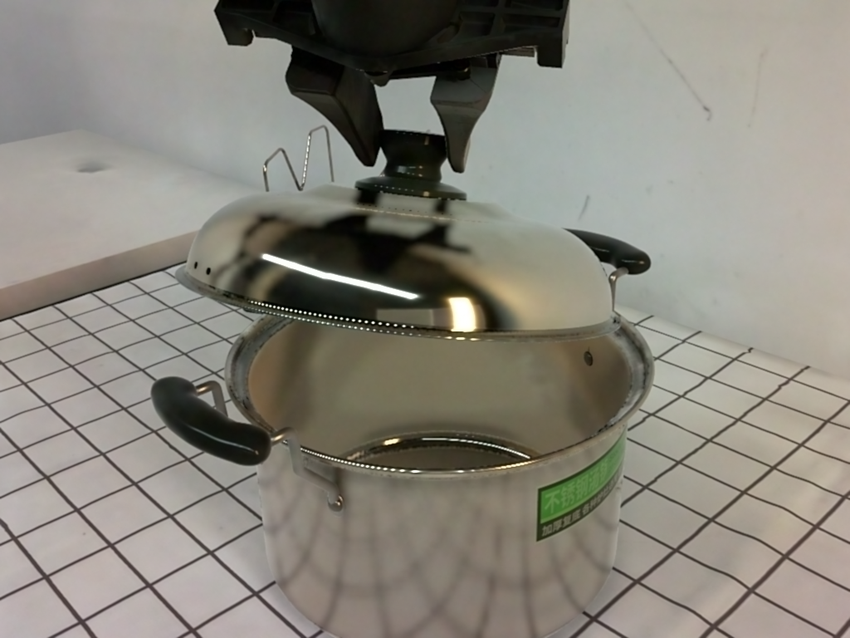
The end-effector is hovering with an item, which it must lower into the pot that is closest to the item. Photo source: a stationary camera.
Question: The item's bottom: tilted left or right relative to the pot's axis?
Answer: left

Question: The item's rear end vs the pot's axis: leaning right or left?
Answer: right

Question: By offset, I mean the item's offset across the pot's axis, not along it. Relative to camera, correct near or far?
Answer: Far

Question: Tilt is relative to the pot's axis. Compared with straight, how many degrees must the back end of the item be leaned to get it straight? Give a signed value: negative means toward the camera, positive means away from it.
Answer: -15°

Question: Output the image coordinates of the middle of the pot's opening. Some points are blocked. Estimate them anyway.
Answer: (438, 348)

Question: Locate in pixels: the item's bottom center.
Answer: (400, 292)

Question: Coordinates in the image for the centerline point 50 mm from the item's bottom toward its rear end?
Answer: (411, 191)

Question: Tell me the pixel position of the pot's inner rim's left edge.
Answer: (233, 352)

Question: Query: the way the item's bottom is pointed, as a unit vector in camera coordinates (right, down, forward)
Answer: [-0.11, 0.98, 0.18]

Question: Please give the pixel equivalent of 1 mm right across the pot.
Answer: 1.9

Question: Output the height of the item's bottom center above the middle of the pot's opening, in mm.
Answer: 42.0 mm

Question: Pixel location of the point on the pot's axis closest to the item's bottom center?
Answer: (437, 276)

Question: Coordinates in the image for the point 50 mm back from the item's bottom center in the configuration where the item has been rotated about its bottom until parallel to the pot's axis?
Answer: (397, 195)
